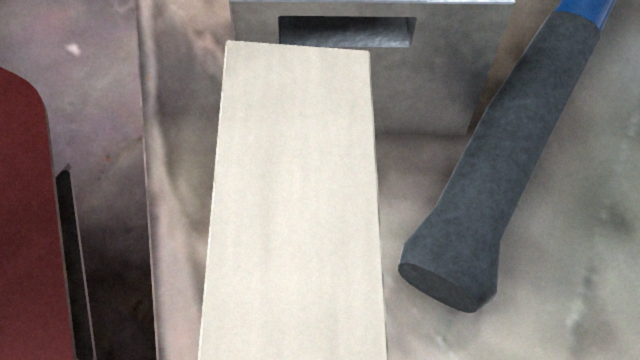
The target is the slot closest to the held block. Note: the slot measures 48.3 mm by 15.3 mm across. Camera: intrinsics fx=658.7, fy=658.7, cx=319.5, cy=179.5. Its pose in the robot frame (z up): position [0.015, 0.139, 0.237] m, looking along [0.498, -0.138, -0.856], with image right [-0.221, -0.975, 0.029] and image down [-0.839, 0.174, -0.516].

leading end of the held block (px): (297, 57)
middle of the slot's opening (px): (346, 32)
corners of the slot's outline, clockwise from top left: (278, 15), (417, 17), (410, 47), (279, 46)
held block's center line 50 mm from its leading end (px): (295, 192)
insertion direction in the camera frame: [-0.02, -0.86, 0.52]
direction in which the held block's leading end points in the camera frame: [-0.01, -0.86, 0.52]
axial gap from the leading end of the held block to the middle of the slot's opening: 24 mm
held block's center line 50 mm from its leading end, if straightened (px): (296, 192)
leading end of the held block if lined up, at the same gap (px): (349, 84)
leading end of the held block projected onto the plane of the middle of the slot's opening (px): (297, 3)

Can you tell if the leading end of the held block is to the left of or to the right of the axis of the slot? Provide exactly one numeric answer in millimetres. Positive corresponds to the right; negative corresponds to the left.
-17

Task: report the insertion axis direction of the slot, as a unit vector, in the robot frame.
[0.98, -0.21, 0.00]

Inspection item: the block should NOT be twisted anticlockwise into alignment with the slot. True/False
False

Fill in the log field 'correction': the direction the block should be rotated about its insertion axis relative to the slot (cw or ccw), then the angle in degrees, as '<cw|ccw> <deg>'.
ccw 5

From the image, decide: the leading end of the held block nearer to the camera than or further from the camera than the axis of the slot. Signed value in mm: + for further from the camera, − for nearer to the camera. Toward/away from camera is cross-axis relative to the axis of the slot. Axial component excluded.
-14

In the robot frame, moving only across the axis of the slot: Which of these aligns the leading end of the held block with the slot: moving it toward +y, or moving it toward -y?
-y

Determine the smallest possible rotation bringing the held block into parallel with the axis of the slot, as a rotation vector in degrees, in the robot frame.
[0, 0, 0]

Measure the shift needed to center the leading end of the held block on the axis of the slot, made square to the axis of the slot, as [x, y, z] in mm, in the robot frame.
[-3.6, -17.1, -13.3]
